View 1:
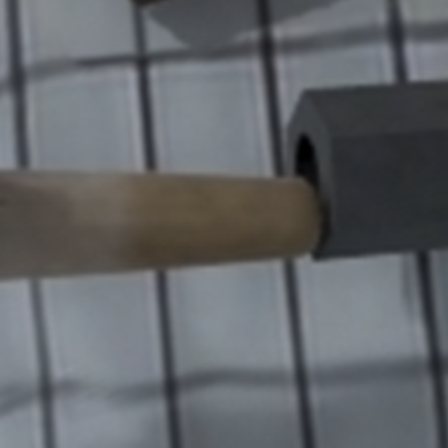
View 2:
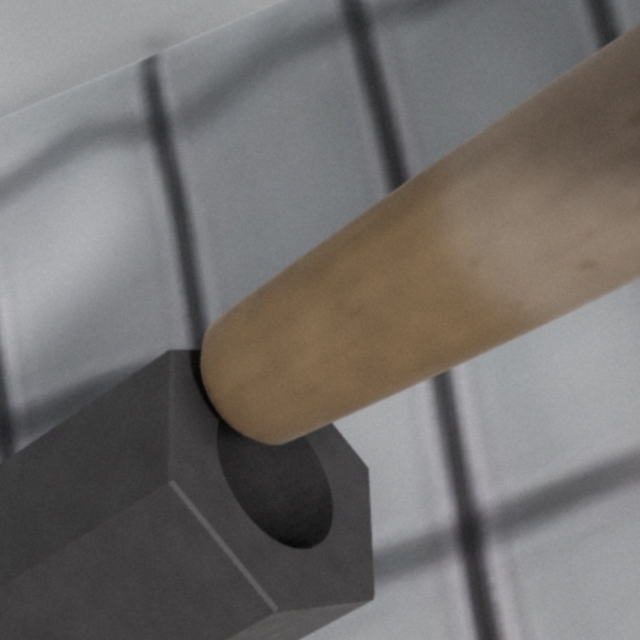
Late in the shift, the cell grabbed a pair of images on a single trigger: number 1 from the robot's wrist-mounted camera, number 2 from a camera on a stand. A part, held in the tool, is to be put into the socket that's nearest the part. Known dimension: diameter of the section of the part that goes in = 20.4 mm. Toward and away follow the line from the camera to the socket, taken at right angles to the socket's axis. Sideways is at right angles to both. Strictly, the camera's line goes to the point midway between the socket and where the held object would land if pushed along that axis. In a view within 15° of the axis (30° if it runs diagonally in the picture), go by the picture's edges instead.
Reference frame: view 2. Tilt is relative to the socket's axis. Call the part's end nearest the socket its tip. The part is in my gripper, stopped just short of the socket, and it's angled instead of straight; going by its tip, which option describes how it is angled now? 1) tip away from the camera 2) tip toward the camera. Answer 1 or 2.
1
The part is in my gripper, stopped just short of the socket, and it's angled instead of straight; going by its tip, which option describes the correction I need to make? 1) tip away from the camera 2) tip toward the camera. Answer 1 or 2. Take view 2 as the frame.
2
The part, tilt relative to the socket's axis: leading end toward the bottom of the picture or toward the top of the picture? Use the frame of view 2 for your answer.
Up
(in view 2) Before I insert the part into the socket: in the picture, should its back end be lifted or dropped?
Lifted
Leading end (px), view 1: (313, 217)
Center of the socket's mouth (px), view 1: (307, 176)
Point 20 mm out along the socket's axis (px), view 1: (225, 182)
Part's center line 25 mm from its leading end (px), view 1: (208, 219)
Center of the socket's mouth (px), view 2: (275, 474)
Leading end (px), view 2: (237, 388)
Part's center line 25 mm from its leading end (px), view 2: (381, 305)
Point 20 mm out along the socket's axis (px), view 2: (392, 403)
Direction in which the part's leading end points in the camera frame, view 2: [-0.63, 0.37, 0.68]
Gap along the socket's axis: 1.3 mm
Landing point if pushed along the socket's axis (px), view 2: (230, 393)
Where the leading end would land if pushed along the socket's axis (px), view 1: (319, 217)
